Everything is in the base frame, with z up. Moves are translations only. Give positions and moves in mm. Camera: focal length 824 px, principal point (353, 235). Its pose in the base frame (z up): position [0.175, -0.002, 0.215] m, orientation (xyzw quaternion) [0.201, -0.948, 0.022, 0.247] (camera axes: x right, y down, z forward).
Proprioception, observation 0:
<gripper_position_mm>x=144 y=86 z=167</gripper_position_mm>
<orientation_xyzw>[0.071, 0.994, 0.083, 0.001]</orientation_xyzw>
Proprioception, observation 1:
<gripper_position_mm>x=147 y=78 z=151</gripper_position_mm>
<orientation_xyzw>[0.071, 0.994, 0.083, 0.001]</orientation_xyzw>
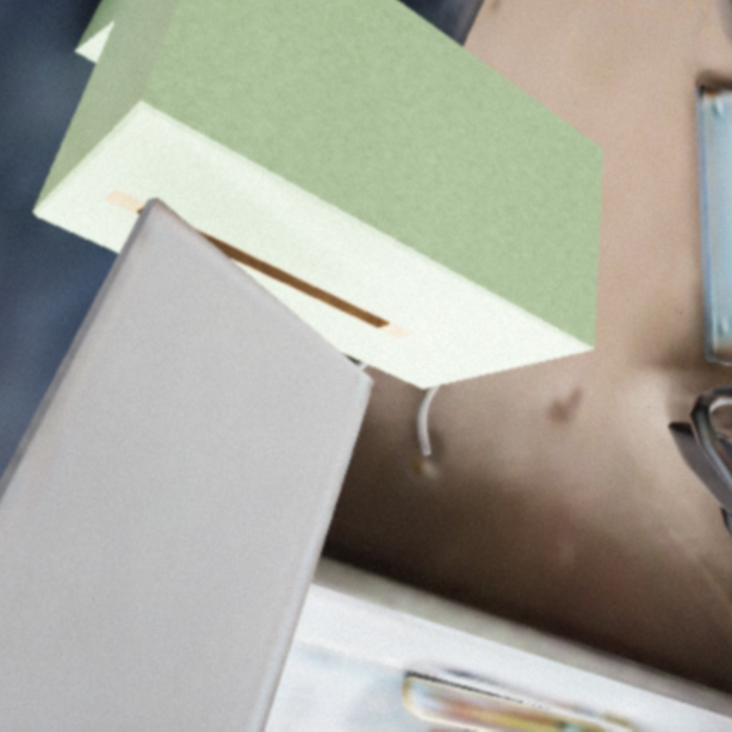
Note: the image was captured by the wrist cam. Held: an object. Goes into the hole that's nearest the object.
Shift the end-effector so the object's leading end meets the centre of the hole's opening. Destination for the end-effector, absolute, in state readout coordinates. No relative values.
x=140 y=74 z=133
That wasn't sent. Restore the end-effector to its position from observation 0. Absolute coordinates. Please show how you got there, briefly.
Now at x=147 y=78 z=151
Move by x=-3 y=8 z=16
x: 147 - 3 = 144
y: 78 + 8 = 86
z: 151 + 16 = 167
Final answer: x=144 y=86 z=167
